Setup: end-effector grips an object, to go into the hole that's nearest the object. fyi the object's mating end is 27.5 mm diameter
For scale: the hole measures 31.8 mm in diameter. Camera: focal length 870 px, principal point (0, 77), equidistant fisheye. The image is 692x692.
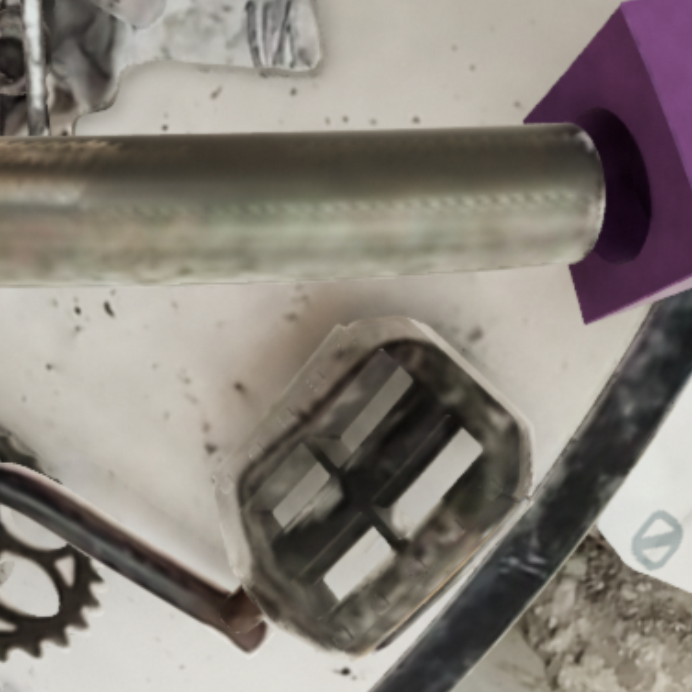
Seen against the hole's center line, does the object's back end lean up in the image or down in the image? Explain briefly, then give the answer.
Leading end at (570, 193)
50 mm back along its center line: (337, 205)
If it were straight, that would be at (340, 250)
The difference has a component of 44.2 px up in the image
At about 5.43 px/mm, that's 44.2 / 5.43 = 8.1 mm
Its back end leans asin(8.1 / 50) = 9° that way, so its leading end points down in the image
=> Up

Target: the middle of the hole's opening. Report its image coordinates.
(606, 186)

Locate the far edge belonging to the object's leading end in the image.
(539, 201)

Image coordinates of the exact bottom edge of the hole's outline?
(621, 265)

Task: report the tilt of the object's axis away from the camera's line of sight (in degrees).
59°

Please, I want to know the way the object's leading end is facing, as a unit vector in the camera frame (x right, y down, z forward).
[0.99, -0.02, -0.12]

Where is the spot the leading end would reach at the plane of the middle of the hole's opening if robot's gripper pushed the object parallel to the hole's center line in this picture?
(601, 184)
